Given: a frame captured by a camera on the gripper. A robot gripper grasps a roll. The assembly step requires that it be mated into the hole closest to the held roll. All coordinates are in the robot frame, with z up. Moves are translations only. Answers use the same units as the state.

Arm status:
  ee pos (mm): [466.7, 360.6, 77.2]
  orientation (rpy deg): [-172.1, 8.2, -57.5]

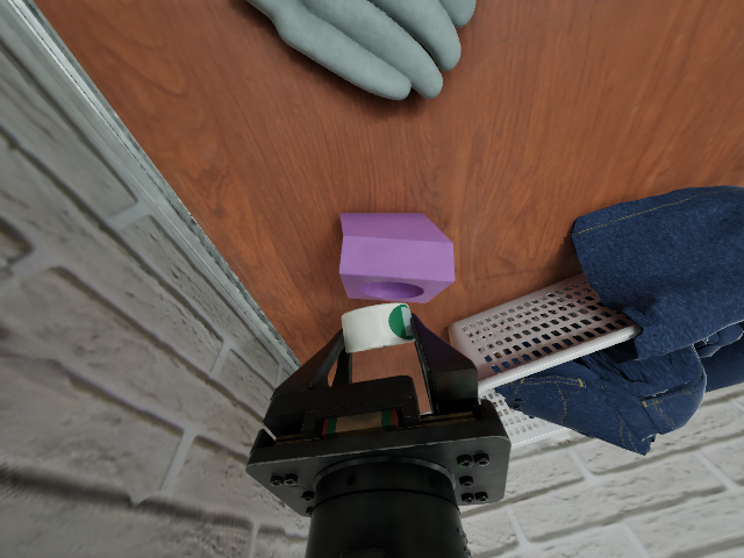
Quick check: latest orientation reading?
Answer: [-172.1, 8.2, -57.5]
